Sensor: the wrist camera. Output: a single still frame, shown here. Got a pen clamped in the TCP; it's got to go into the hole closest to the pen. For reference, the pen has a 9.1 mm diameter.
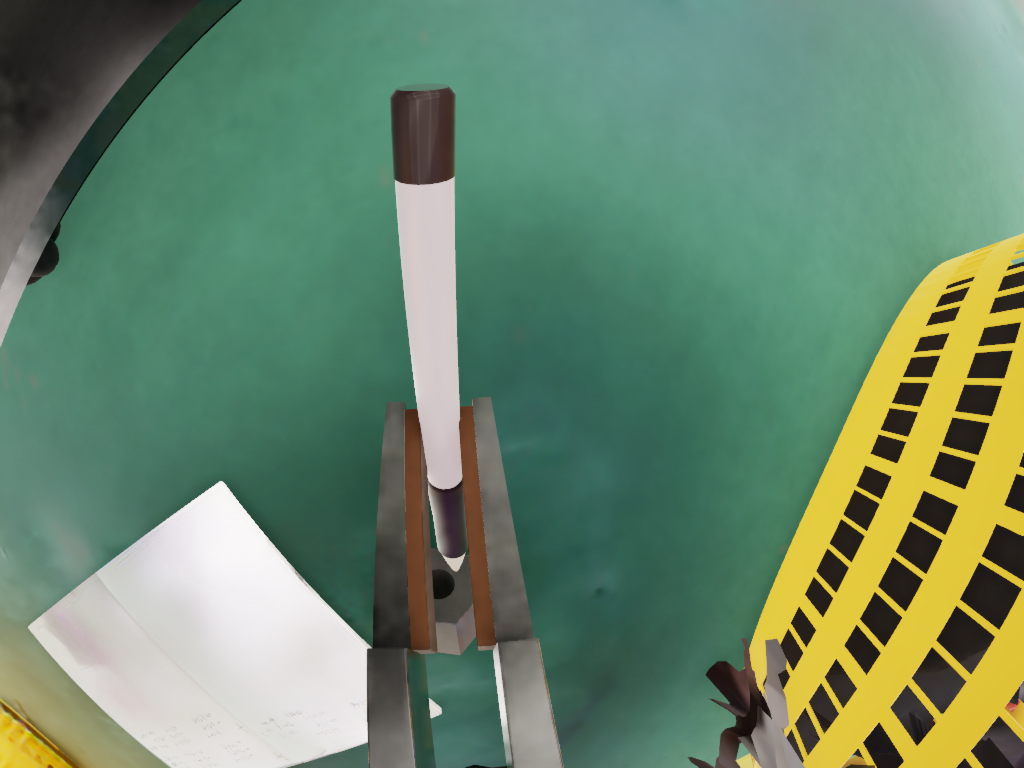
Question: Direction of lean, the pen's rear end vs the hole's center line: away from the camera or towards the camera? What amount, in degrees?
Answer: towards, 0.3°

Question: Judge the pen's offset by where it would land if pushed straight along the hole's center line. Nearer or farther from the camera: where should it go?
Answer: farther

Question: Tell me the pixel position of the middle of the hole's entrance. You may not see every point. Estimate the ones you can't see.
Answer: [438, 584]

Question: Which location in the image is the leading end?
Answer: [456, 571]

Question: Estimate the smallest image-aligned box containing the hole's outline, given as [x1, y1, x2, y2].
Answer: [421, 569, 454, 599]

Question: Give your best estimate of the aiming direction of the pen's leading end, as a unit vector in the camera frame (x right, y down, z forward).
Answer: [-0.05, 0.71, 0.70]

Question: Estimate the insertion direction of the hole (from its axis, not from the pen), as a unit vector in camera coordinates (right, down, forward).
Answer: [-0.06, 0.72, 0.69]

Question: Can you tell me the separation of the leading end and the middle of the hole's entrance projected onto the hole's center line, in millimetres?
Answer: 18.3 mm

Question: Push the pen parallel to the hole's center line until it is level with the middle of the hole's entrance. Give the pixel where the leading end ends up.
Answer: [458, 590]

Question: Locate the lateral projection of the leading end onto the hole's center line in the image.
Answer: [434, 564]
